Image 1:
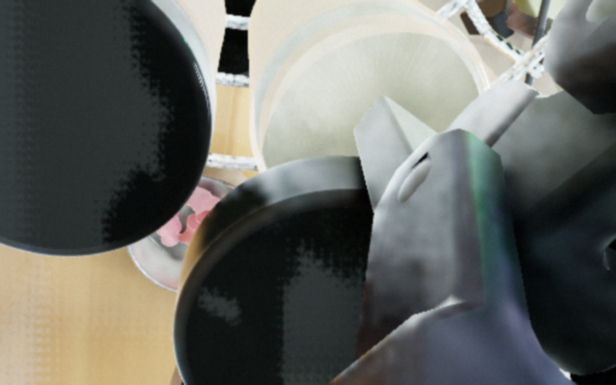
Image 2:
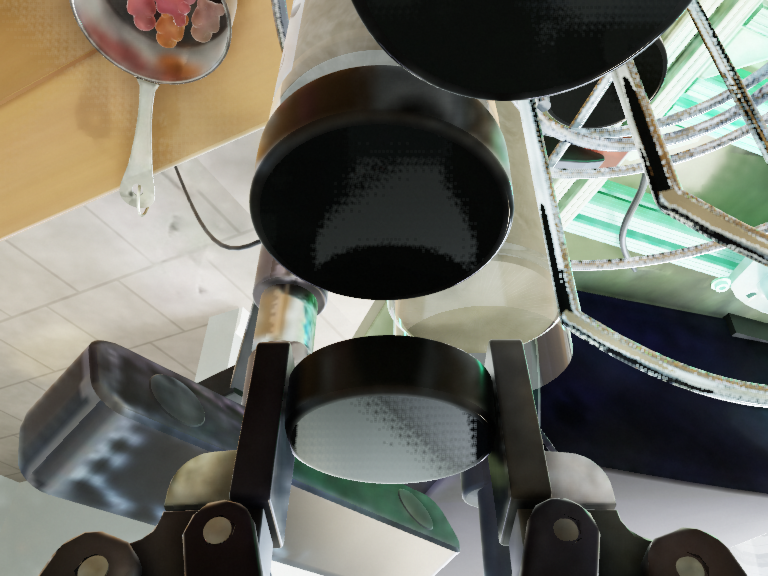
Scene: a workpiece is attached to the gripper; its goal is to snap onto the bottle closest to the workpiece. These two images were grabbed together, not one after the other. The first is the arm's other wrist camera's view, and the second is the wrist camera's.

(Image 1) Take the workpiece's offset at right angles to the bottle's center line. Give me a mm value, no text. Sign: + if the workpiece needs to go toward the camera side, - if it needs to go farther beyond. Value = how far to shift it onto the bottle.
13.5

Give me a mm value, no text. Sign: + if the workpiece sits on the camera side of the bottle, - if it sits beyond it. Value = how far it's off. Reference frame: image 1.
-13.5

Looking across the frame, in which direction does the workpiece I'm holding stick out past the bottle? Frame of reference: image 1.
To the left.

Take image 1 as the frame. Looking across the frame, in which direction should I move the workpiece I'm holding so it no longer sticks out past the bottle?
To the right.
